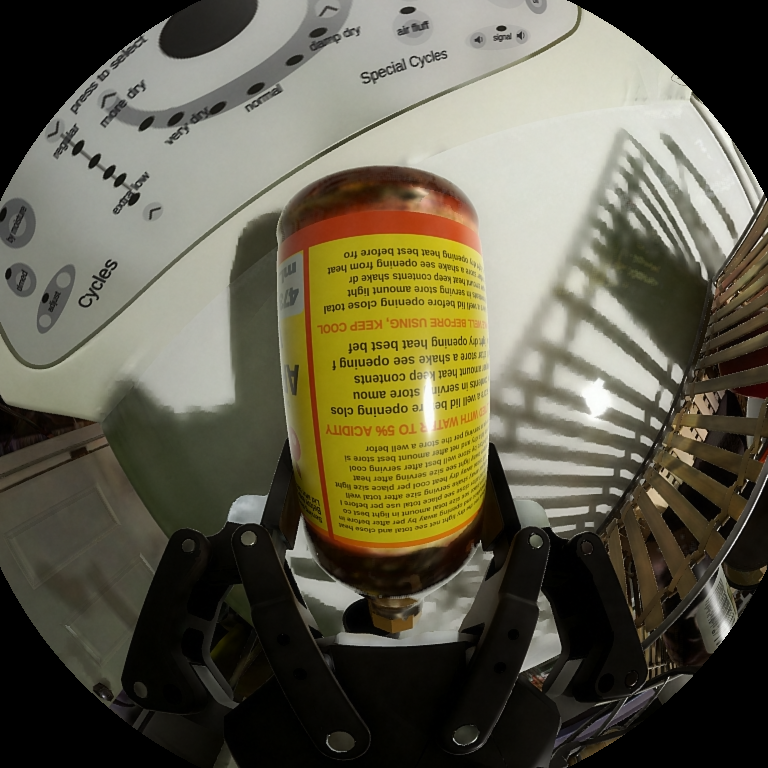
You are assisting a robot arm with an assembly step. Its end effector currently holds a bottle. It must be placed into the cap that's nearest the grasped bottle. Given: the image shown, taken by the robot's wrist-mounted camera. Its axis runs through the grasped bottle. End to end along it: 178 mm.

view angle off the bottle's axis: 38°

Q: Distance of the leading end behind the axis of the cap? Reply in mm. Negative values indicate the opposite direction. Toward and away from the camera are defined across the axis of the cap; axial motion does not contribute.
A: -5.1

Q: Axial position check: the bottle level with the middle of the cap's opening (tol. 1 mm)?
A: no
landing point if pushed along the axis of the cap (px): (396,621)

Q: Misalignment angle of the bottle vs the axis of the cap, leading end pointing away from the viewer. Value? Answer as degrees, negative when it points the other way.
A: -1

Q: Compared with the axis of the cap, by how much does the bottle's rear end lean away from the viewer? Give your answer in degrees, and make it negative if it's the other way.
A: 1
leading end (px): (395,614)
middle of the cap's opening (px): (371,616)
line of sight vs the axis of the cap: 37°

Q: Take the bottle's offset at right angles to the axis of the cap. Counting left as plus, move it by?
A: 12.3 mm

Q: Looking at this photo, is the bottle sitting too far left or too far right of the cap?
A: It's sitting too far right.

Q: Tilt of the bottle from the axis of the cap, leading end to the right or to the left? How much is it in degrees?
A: left, 1°

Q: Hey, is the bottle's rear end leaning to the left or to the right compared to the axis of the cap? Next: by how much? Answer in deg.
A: right, 1°
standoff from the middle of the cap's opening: 6.8 mm
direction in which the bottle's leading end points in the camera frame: [0.05, 0.99, 0.13]
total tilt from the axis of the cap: 1°
